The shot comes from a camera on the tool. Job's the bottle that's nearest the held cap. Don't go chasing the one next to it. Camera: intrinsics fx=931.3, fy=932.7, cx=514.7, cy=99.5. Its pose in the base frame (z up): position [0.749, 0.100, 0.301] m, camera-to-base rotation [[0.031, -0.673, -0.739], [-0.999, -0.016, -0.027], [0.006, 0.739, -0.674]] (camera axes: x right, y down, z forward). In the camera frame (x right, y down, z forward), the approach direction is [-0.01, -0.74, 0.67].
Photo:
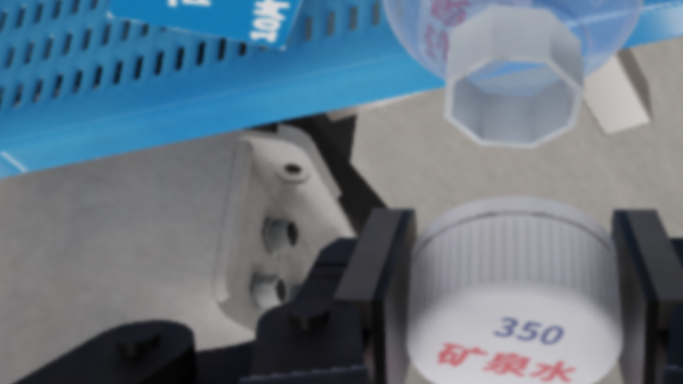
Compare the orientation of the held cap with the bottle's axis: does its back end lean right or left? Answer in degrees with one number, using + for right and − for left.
0
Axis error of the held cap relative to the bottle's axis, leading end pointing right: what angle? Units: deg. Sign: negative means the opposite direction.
0
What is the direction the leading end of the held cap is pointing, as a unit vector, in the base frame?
[-0.06, 0.00, -1.00]
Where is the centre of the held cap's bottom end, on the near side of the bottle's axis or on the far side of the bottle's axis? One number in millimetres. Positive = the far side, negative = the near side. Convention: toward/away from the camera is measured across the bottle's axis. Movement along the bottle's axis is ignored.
-2
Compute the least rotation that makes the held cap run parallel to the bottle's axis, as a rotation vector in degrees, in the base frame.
[0, -3, 0]
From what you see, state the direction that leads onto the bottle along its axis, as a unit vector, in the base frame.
[0.00, 0.00, -1.00]
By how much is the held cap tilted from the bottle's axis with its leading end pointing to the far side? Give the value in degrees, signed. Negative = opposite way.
3
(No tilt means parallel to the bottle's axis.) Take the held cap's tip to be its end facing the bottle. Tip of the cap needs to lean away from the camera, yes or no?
No
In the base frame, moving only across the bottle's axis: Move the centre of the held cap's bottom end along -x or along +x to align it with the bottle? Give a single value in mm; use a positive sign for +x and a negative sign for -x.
-2
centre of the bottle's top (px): [513, 104]
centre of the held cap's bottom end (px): [514, 260]
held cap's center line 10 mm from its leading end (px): [514, 313]
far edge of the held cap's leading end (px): [514, 316]
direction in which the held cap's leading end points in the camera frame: [-0.01, -0.70, 0.72]
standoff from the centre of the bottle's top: 36 mm
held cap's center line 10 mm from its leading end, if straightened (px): [514, 315]
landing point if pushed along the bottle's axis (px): [512, 95]
